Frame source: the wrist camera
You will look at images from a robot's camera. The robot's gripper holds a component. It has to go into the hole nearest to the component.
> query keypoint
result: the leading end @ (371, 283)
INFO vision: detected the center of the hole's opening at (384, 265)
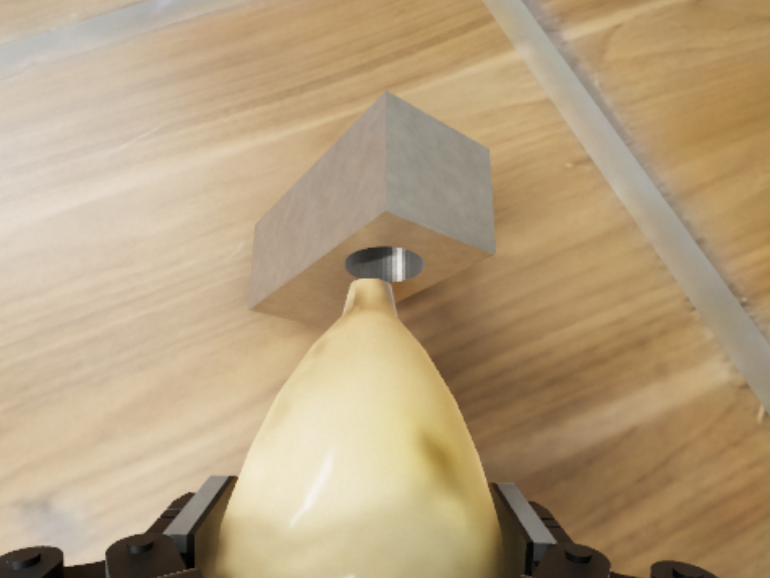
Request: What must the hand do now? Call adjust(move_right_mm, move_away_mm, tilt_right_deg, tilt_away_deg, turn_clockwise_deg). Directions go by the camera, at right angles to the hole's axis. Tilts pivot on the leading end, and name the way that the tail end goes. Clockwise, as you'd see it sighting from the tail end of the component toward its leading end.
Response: adjust(3.8, -1.4, 1, 0, 0)
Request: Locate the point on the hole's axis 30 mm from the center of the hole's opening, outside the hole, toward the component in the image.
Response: (383, 365)
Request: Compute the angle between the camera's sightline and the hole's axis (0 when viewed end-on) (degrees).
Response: 64°
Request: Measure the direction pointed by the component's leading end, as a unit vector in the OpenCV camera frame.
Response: [0.03, -0.96, 0.29]
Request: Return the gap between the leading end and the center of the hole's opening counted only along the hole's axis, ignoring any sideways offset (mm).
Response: 5.1 mm
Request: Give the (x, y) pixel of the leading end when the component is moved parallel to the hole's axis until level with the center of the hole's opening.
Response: (371, 267)
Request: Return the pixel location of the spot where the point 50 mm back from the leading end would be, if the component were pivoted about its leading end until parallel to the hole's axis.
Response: (368, 458)
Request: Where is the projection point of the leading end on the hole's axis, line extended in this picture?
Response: (384, 281)
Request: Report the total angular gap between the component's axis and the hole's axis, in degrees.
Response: 1°
